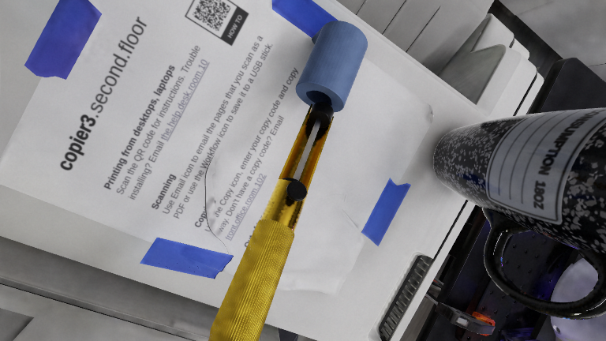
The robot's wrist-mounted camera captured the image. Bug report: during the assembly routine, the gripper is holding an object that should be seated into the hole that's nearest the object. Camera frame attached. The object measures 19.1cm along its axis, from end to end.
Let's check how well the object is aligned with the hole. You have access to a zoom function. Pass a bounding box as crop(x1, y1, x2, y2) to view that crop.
crop(280, 70, 400, 190)
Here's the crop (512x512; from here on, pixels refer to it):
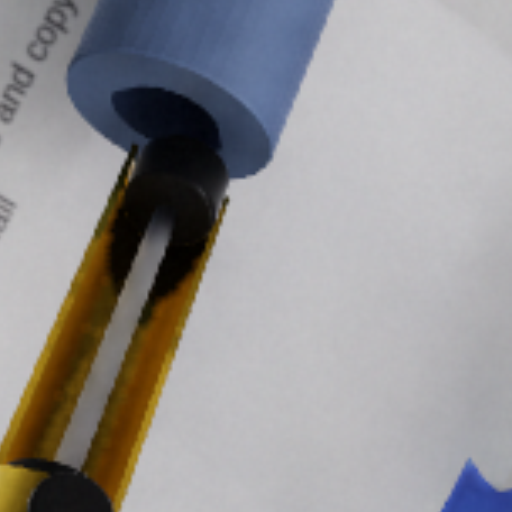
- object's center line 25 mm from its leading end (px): (140, 275)
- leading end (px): (182, 170)
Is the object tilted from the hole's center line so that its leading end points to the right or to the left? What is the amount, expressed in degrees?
0°
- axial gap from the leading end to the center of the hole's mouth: 4.9 mm
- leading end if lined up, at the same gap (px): (156, 146)
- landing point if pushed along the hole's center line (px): (192, 144)
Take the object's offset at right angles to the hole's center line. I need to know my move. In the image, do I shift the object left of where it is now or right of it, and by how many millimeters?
Left of it, 5.3 mm
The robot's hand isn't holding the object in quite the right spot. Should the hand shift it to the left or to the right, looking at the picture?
It should shift it to the left.
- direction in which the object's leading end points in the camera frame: [0.29, -0.76, 0.58]
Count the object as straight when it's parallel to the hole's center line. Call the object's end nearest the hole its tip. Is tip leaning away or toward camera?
away
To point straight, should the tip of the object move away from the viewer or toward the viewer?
toward
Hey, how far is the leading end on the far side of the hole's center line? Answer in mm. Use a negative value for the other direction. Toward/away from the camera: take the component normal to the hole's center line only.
+4.4
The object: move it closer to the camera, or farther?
Closer
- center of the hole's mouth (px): (167, 120)
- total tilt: 23°
